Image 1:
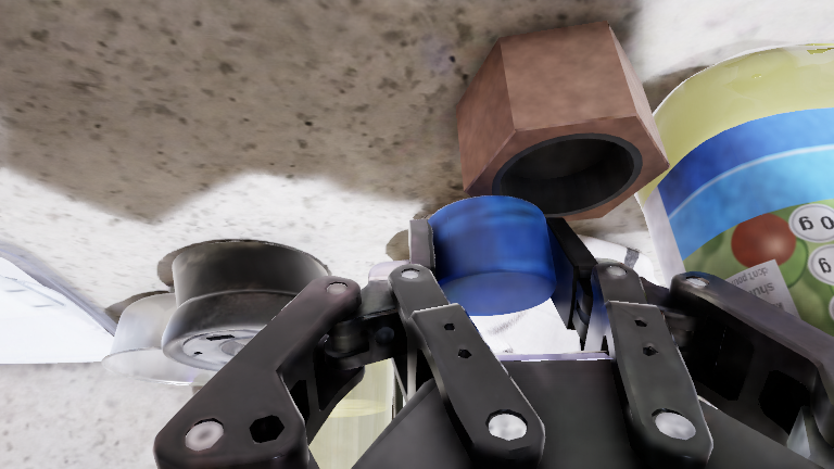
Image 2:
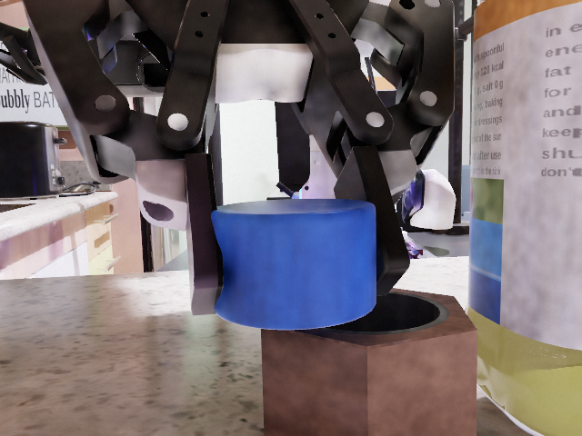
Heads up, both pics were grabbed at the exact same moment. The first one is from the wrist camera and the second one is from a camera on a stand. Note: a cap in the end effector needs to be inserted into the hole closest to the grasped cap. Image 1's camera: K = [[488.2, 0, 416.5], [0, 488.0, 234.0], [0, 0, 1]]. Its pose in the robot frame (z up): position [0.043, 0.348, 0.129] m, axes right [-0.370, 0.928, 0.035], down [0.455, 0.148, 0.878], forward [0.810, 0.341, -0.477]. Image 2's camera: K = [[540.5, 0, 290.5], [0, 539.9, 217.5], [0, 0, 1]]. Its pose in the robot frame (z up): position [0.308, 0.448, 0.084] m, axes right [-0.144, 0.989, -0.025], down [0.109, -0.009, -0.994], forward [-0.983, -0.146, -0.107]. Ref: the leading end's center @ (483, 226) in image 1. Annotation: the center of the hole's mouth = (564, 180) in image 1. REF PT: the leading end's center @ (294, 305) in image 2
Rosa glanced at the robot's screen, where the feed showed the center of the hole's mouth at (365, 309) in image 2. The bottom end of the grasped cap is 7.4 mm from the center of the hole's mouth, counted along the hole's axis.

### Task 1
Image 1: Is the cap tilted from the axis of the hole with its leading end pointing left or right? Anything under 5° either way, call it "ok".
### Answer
ok

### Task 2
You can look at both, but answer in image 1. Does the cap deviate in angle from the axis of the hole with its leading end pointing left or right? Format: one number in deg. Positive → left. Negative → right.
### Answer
-1

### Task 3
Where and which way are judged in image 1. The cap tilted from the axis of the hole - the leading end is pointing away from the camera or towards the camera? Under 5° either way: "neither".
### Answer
neither

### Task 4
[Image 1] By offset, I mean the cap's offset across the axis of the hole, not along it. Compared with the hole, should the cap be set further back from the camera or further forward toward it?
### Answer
Further forward

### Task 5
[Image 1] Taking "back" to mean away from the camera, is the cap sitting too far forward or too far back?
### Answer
too far back

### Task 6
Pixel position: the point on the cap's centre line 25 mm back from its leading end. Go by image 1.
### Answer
(490, 293)

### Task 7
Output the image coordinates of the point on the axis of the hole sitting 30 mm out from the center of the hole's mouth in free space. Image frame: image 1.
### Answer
(582, 263)

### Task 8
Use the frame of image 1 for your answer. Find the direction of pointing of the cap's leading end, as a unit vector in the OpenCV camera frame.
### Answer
[-0.02, -0.88, 0.47]

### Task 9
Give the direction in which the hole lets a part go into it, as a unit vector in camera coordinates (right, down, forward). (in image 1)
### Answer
[-0.04, -0.88, 0.48]

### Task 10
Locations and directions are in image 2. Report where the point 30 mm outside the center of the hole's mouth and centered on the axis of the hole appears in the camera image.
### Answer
(364, 209)

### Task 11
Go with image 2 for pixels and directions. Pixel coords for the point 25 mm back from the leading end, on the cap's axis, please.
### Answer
(291, 209)

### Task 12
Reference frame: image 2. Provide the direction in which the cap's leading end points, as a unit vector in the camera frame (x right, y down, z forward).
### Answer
[0.03, 0.99, 0.12]

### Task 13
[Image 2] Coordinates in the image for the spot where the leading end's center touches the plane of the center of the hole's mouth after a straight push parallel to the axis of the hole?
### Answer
(295, 333)

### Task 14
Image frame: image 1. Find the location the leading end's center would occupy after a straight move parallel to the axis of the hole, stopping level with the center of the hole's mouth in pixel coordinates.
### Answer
(481, 208)
